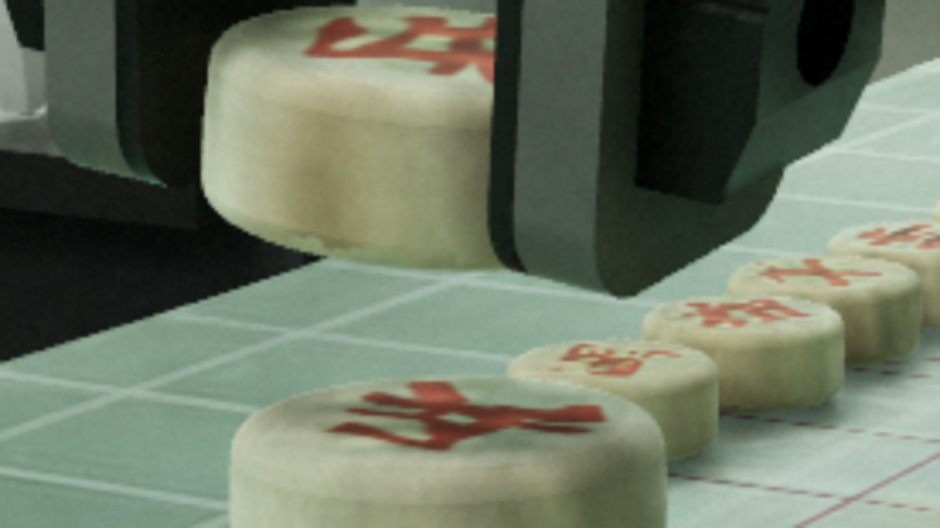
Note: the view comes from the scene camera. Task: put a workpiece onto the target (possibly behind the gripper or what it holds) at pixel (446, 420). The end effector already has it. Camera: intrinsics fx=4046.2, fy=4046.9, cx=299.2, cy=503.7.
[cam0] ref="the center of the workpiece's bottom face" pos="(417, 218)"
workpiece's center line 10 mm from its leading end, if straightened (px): (413, 45)
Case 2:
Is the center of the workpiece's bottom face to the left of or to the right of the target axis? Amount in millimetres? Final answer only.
1.4 mm left
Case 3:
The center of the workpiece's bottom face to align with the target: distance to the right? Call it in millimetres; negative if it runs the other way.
1.4
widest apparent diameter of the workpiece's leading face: 433 px
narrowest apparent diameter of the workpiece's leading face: 110 px
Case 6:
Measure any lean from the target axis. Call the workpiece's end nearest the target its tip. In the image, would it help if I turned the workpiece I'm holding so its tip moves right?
Yes
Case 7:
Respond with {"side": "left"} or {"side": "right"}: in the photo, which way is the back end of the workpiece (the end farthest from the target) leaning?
{"side": "right"}
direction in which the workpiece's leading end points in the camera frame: [-0.07, 0.94, 0.32]
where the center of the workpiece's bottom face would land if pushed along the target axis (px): (421, 409)
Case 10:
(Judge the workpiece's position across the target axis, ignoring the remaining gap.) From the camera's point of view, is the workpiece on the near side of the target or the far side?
The far side.
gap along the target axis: 11.3 mm
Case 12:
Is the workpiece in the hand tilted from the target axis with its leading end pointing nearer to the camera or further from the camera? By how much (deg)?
4° further
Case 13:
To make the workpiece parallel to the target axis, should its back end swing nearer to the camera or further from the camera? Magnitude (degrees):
4° further
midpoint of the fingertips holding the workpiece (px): (418, 73)
